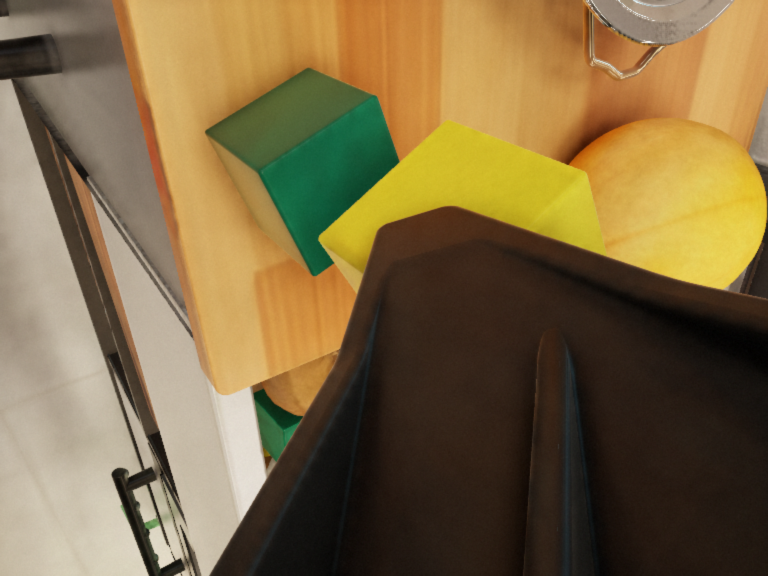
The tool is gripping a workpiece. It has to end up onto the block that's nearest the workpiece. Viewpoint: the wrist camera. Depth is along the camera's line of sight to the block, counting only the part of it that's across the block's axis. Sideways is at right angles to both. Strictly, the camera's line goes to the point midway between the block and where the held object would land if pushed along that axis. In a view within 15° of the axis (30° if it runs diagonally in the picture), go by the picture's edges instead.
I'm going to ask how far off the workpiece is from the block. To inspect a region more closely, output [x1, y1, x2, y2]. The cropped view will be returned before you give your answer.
[190, 0, 650, 460]
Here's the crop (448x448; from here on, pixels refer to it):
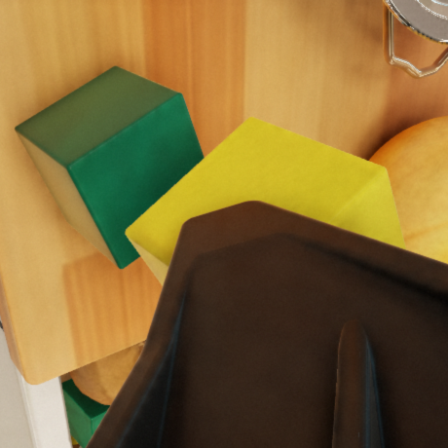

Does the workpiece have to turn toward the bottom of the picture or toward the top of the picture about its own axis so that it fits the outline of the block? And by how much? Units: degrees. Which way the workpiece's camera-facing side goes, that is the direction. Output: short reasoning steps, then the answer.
Across its leading end, its midline runs from [160, 285] to [276, 176]
Matched to the block, that would run from [156, 277] to [279, 185]
So it's rolled about 9° toward the bottom of the picture
Answer: Up, 9 deg

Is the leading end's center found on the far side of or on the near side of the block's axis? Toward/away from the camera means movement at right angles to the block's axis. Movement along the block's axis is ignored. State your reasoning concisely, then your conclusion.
Leading end at [219, 229], block at [151, 185]
Gap along the axis ≈ 27.8 mm
Pushed straight on, it lands at [141, 179]
Its miss has a component of 11.6 px to the near side
Scale that way ≈ 3.8 px/mm
Offset = 11.6 / 3.8 = 3.1 mm
Answer: Near side

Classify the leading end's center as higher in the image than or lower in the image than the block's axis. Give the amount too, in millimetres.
Higher, 0.1 mm

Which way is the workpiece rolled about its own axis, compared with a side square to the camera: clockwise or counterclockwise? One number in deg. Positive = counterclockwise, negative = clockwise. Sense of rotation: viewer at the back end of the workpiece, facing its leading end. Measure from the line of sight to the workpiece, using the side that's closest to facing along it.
-22
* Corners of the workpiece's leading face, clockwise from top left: [121, 230], [250, 113], [298, 228], [193, 330]
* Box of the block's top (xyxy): [66, 91, 221, 272]
